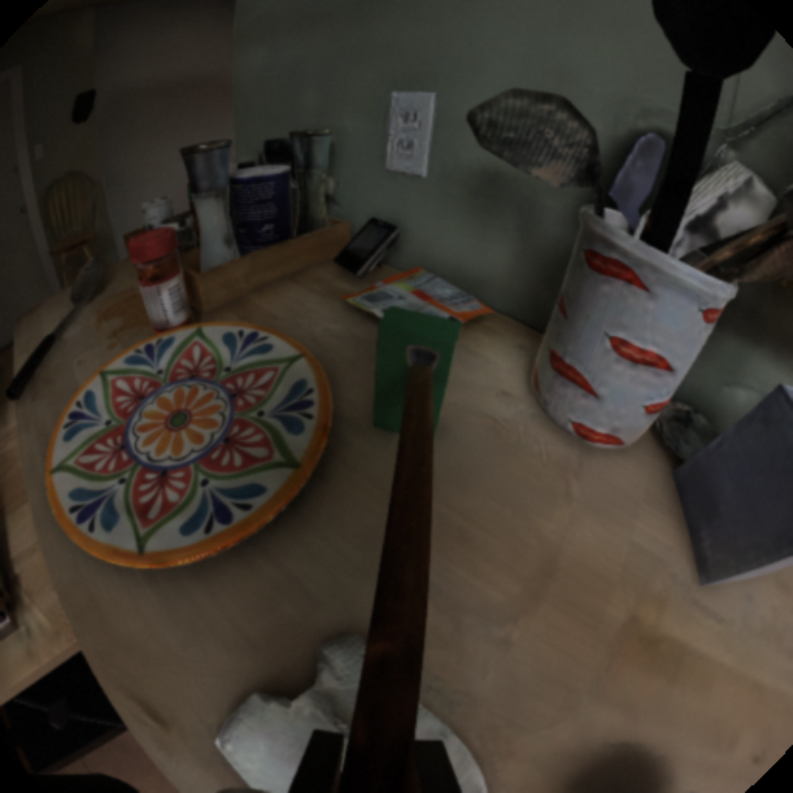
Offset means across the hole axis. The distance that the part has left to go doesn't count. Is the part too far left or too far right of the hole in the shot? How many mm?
Right, 2.4 mm
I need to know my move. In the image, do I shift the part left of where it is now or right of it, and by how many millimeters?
Left of it, 2.4 mm
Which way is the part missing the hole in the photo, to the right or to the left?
It's missing it to the right.
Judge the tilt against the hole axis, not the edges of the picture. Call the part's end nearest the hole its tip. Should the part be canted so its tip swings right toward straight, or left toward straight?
Right
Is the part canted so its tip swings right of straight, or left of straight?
Left
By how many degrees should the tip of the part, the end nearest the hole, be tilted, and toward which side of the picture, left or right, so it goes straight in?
8.1° to the right
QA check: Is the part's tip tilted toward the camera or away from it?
The tip is tilted 12.8° away from the camera.
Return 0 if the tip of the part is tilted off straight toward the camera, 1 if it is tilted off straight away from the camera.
1
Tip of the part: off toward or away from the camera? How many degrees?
Away, 12.8°
